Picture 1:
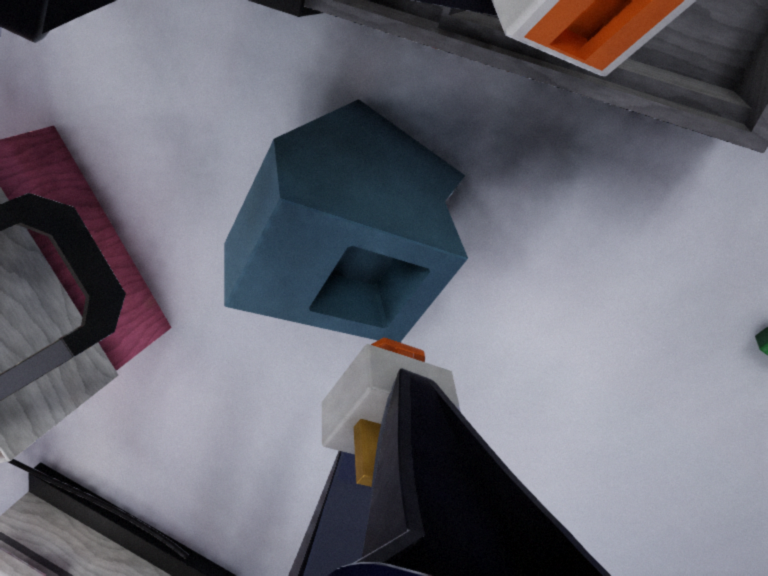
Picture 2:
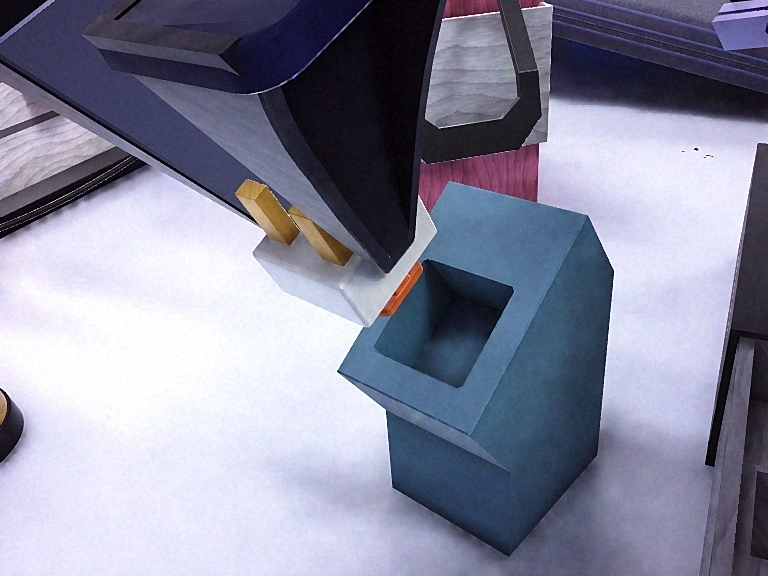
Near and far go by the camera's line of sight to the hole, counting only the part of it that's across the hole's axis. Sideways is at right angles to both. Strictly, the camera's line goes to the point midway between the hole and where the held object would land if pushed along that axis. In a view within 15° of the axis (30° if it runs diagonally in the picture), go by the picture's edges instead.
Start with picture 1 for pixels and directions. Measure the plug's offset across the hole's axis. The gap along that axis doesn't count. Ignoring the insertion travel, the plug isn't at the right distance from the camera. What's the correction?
Bring it closer to the camera.

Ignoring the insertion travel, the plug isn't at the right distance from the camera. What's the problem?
It's too far from the camera.

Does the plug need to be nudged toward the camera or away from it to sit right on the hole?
Toward it

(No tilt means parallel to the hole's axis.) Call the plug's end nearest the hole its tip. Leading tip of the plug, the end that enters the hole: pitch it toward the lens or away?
Toward the lens

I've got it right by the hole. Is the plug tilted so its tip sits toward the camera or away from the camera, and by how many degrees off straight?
Tip away from the camera, 4.8°

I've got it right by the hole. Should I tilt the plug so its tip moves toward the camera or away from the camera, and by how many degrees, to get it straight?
Tip toward the camera, 4.8°

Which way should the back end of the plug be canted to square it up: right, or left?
It should be canted right.

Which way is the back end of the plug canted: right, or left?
It's canted left.

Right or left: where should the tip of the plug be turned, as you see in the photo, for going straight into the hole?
left
